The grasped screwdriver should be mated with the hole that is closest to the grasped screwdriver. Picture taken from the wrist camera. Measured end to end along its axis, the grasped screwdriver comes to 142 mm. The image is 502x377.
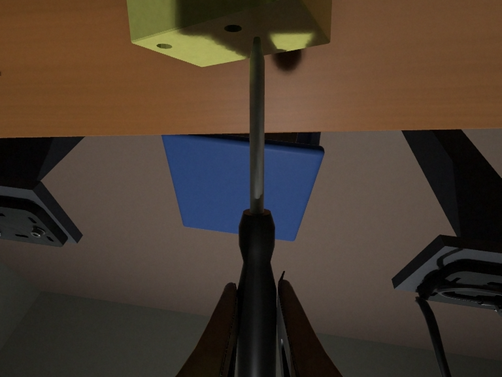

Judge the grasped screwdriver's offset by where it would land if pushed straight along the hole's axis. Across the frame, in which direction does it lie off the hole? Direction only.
right
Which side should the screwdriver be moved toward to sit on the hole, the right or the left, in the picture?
left
